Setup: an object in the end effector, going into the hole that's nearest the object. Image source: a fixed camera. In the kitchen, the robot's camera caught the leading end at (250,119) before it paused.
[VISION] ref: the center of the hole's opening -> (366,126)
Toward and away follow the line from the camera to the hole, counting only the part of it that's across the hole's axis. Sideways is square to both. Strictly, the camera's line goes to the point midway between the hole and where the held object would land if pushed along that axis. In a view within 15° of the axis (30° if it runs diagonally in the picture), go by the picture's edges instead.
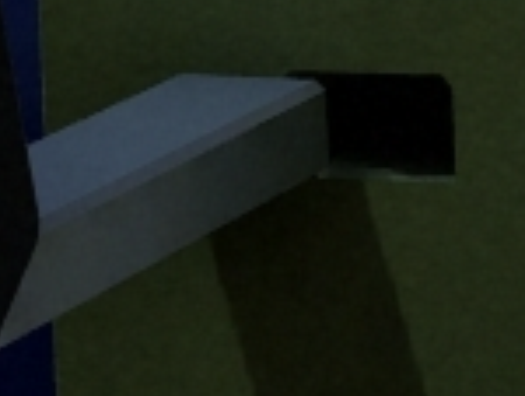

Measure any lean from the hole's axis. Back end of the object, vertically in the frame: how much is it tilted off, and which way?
3°, down

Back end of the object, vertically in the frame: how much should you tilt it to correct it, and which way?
3°, up

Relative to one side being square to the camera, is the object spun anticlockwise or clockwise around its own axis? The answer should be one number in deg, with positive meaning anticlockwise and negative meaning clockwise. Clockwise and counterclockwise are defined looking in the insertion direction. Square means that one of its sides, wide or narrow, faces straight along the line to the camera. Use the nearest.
-26

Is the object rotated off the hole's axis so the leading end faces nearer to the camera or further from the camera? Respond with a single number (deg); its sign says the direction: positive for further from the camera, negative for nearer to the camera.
-2

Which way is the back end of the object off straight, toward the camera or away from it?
Away from the camera, by 2°.

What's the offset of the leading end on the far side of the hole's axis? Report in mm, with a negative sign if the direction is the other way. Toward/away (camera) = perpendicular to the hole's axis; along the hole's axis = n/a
+8

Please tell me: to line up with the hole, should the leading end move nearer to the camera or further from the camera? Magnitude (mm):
8 mm nearer
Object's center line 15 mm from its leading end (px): (148,171)
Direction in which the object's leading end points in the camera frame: [0.38, -0.16, 0.91]
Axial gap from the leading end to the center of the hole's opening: 1 mm
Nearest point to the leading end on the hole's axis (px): (360,128)
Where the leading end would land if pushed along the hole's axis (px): (256,117)
